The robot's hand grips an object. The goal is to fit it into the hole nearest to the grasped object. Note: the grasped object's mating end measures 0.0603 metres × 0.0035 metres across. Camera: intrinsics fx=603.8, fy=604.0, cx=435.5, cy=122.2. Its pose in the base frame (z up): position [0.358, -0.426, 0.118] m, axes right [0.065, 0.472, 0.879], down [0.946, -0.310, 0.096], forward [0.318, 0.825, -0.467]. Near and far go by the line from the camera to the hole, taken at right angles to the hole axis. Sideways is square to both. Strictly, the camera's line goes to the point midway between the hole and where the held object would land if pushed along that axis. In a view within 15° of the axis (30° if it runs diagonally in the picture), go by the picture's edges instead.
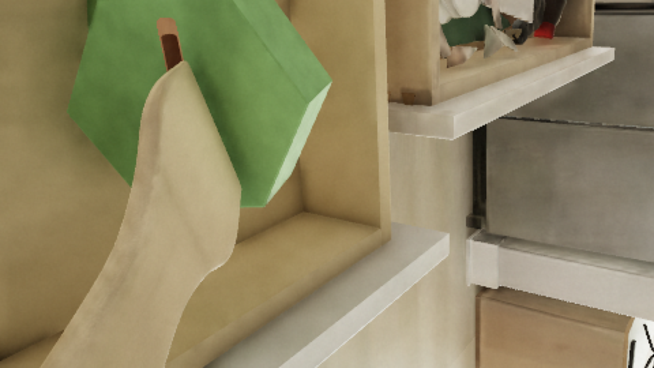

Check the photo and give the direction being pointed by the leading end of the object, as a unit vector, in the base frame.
[0.04, 0.74, -0.67]
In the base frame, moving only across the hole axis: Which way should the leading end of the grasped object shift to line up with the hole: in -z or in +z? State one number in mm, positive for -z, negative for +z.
13
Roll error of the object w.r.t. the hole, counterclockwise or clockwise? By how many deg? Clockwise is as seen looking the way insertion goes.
counterclockwise, 12°
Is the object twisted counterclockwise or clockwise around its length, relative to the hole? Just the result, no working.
counterclockwise
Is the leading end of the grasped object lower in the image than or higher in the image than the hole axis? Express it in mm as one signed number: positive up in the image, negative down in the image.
-13
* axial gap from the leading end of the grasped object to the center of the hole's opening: 4 mm
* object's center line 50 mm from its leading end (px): (196, 164)
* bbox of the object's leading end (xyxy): [182, 63, 240, 184]
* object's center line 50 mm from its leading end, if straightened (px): (146, 174)
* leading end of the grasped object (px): (212, 126)
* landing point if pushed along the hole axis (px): (217, 122)
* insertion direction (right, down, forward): [0.10, -0.32, 0.94]
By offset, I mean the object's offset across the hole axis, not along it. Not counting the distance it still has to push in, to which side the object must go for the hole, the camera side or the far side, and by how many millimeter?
To the far side, 8 mm.
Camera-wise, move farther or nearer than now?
Farther
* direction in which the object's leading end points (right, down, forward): [-0.23, -0.25, 0.94]
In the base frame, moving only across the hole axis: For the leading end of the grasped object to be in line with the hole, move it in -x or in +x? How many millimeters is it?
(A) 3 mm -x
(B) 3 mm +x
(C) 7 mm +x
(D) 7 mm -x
D
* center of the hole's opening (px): (184, 108)
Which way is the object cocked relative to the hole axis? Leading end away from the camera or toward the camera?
away
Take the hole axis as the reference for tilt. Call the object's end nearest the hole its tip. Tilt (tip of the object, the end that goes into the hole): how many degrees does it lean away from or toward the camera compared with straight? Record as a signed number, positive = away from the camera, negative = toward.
18°
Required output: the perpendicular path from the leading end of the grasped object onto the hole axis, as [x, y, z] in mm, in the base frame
[-6.9, -5.2, -12.5]
